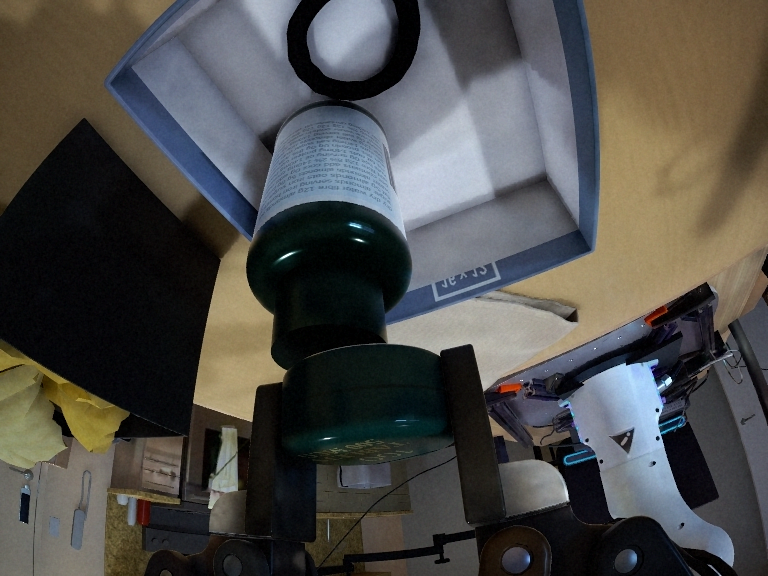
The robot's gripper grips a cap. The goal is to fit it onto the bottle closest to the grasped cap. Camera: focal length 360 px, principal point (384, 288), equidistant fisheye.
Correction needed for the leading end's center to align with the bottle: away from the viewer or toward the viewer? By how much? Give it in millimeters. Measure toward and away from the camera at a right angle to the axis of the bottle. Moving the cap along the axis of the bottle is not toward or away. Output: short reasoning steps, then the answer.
Leading end at (365, 380), bottle at (330, 355)
Gap along the axis ≈ 9.2 mm
Pushed straight on, it lands at (363, 346)
Its miss has a component of 7.6 px toward the viewer
Scale that way ≈ 1.81 px/mm
Offset = 7.6 / 1.81 = 4.2 mm
Final answer: 4.2 mm away
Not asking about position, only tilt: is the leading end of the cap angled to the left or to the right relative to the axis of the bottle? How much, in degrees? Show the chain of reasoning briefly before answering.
Leading end at (365, 380)
10 mm back along its center line: (369, 419)
If it were straight, that would be at (368, 419)
The difference has a component of 0.9 px to the right
At about 4.38 px/mm, that's 0.9 / 4.38 = 0.2 mm
Its back end leans asin(0.2 / 10) = 1° that way, so its leading end points to the left
Final answer: 1° left
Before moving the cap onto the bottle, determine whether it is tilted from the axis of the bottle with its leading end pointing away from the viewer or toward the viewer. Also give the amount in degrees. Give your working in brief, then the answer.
If it were straight, the cap would be seen about 67° from end-on
It's seen about 69° from end-on
Its back end leans 69 - 67 = 2° away from the viewer, so its leading end points toward the viewer
Final answer: 2° toward
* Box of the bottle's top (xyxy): [270, 324, 388, 379]
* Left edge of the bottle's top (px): (271, 356)
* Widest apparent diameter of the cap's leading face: 165 px
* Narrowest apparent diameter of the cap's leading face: 62 px
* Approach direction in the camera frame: [-0.09, -0.79, 0.61]
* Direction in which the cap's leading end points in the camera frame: [-0.11, -0.81, 0.58]
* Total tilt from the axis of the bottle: 2°
